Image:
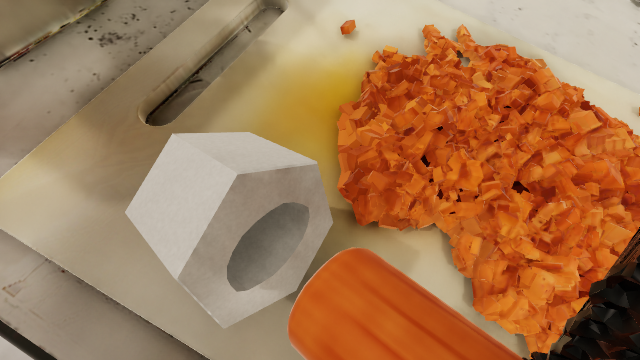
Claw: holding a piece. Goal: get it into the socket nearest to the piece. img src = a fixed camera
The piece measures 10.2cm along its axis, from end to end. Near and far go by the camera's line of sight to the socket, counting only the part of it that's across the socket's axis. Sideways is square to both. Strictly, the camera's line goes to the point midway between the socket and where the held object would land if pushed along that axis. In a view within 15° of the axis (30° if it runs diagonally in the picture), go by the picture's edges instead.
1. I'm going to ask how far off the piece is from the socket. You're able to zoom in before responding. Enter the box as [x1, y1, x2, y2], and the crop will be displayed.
[120, 30, 450, 360]
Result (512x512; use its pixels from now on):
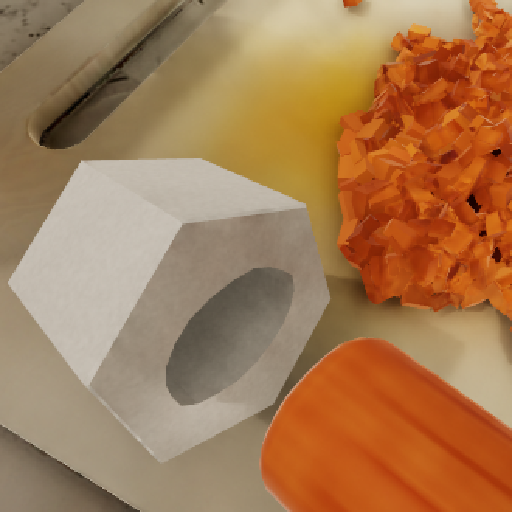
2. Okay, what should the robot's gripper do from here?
It's lined up and straight, so slide it straight in.
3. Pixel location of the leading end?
(312,396)
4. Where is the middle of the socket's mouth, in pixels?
(236,332)
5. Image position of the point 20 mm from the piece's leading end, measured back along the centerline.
(423,487)
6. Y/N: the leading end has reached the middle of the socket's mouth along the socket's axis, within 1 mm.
No
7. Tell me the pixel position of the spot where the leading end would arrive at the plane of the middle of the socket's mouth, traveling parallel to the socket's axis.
(233,333)
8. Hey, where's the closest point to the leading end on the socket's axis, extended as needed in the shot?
(316,394)
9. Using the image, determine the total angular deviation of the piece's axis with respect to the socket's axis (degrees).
1.3°
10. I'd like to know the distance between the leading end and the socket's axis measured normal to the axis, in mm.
0.8 mm
